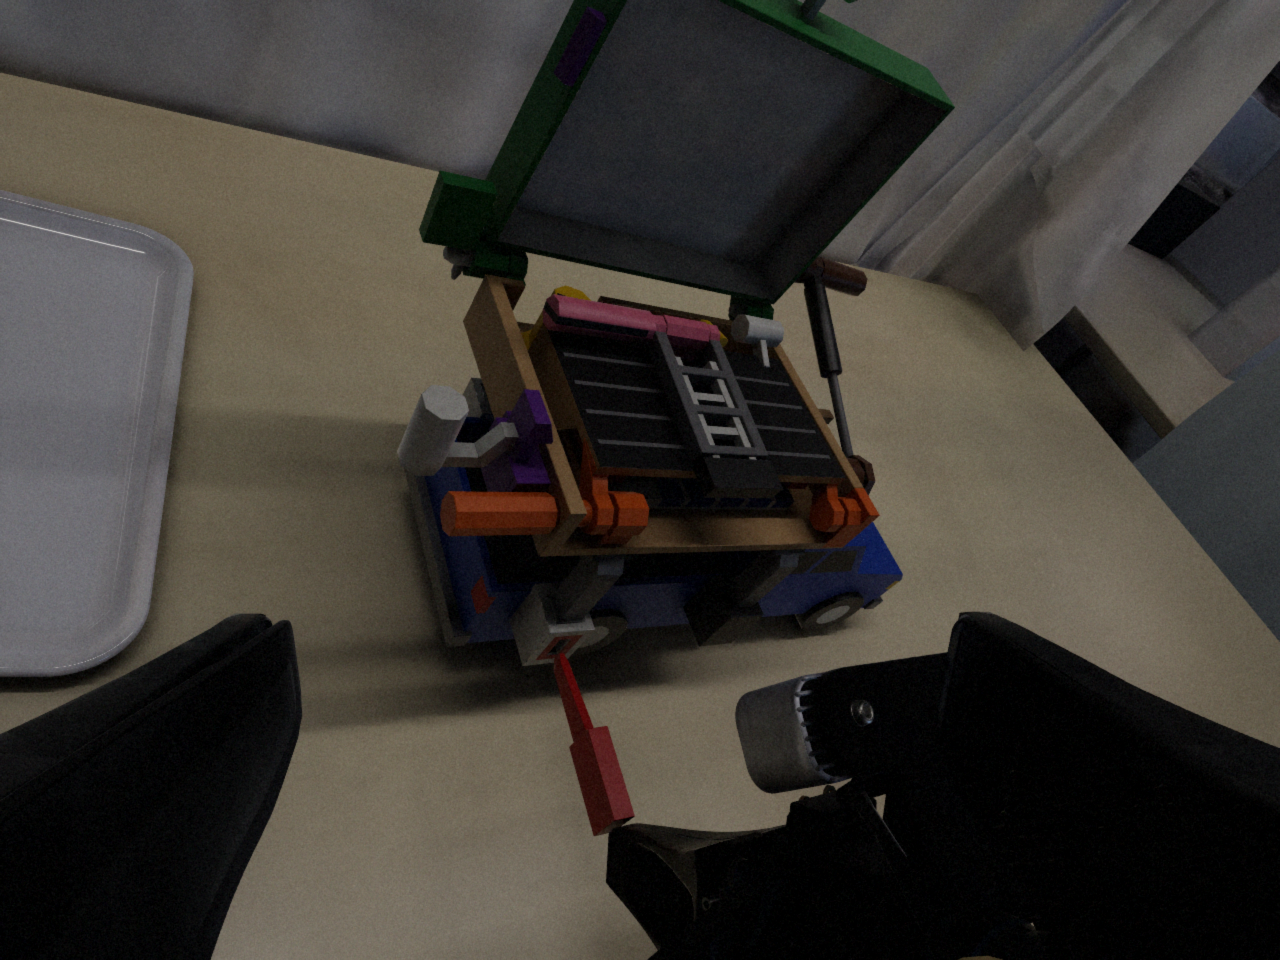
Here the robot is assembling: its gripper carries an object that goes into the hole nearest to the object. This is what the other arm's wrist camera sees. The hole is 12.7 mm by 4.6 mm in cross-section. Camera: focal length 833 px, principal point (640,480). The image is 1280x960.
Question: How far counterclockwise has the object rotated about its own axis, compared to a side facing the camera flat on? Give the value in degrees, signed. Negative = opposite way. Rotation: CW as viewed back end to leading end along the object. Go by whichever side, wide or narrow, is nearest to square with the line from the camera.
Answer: -30
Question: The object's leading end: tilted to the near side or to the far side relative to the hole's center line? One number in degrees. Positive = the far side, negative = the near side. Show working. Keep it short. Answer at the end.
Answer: If it were straight, the object would be seen about 69° from end-on
It's seen about 69° from end-on
Its back end leans 69 - 69 = 0°
=> 0
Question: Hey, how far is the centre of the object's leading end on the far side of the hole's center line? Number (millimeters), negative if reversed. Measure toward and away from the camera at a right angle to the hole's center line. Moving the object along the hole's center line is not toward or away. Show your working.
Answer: Leading end at (558,656), hole at (559,647)
Gap along the axis ≈ 7.3 mm
Pushed straight in, it lands at (554,640)
Its miss has a component of 7.9 px to the near side
Scale that way ≈ 0.9 px/mm
Offset = 7.9 / 0.9 = 8.8 mm
=> -8.8
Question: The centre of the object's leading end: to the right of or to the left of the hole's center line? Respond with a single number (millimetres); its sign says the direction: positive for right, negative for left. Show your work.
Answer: Leading end at (558,656), hole at (559,647)
Gap along the axis ≈ 7.3 mm
Pushed straight in, it lands at (554,640)
Its miss has a component of 3.0 px left
Scale that way ≈ 2.36 px/mm
Offset = 3.0 / 2.36 = 1.3 mm
=> -1.3
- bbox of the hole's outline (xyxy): [547, 639, 570, 655]
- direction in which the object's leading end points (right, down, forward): [-0.31, -0.80, 0.51]
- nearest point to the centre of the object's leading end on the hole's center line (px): (563,662)
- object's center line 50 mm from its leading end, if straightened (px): (592,773)
